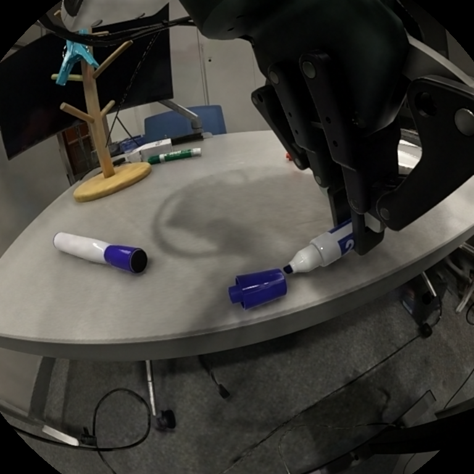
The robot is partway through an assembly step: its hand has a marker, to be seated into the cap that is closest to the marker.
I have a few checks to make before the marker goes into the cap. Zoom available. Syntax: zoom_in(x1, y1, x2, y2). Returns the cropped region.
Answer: zoom_in(240, 210, 340, 310)
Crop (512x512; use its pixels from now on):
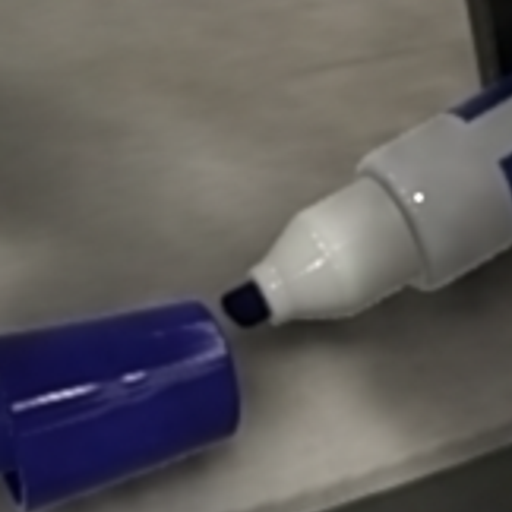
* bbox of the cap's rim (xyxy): [184, 307, 237, 429]
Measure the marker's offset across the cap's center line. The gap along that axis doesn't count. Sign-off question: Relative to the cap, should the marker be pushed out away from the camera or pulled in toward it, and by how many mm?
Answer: In toward the camera, 4.0 mm
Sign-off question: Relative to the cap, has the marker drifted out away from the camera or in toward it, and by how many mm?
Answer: Out away from the camera, 4.0 mm
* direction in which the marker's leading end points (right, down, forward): [-0.90, 0.44, 0.02]
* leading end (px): [223, 314]
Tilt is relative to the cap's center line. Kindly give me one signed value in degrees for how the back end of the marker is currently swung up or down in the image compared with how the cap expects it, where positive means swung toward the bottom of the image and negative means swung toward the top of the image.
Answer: -11.0°
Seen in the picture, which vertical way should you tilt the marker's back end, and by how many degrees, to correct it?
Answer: Down, 11.0°
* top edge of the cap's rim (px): [192, 307]
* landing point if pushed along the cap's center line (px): [185, 325]
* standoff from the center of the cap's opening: 0.0046 m
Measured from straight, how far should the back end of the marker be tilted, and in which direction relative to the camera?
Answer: 13.9°, away from the camera
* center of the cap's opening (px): [209, 368]
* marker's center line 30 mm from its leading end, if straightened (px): [443, 247]
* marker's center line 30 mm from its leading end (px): [450, 190]
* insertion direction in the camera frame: [-0.96, 0.21, -0.17]
